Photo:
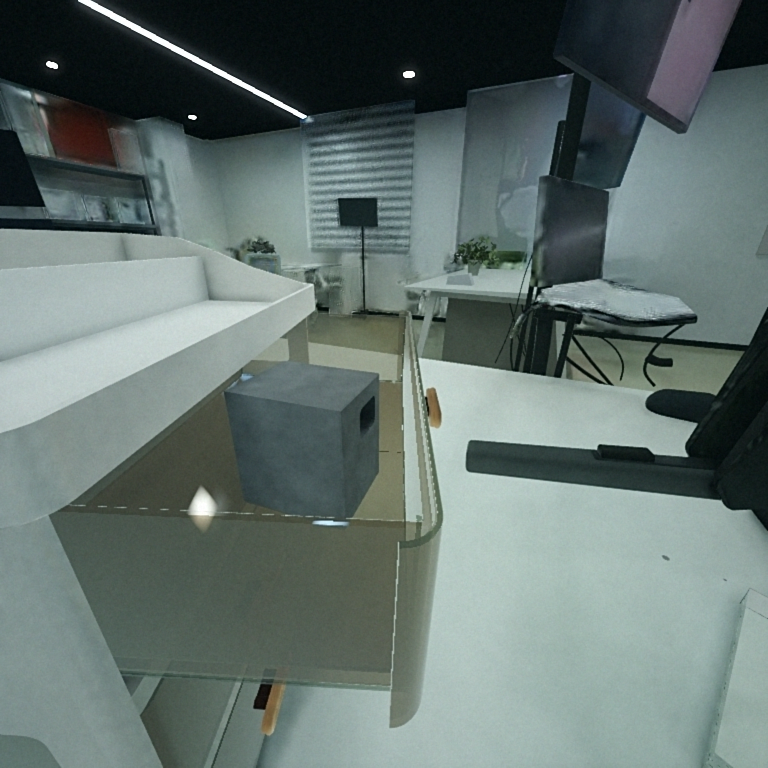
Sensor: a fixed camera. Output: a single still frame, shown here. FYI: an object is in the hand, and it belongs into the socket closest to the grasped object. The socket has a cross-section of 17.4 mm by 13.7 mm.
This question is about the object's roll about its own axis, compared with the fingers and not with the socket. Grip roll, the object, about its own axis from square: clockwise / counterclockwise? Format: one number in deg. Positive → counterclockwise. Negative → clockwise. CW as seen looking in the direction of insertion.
-5

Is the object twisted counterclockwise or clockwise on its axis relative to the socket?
Clockwise

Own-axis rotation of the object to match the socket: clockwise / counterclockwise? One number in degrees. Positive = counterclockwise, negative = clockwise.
7

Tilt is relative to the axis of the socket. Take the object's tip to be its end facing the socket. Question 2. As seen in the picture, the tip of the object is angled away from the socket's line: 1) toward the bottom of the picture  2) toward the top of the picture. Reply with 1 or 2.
1

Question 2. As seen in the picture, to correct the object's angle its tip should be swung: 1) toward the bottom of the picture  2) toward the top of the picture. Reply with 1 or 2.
2

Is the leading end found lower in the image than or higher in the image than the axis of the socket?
Lower

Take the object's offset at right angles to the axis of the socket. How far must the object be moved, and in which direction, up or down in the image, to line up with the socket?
8.3 mm up

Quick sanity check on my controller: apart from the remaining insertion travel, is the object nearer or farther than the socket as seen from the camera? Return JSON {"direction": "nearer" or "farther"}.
{"direction": "farther"}

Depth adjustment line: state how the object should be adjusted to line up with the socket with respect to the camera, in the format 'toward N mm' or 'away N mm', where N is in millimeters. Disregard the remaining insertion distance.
toward 4.7 mm

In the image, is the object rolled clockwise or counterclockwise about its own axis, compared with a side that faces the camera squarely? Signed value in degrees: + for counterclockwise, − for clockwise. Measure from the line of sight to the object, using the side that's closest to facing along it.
26
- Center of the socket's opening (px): [367, 416]
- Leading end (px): [466, 455]
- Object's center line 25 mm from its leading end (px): [534, 461]
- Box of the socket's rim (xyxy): [359, 394, 375, 440]
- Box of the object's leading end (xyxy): [464, 438, 467, 473]
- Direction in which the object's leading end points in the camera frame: [-0.96, -0.04, 0.28]
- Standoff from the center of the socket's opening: 41.8 mm
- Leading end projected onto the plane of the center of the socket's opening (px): [367, 436]
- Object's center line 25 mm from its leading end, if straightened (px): [534, 468]
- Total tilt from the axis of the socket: 6°
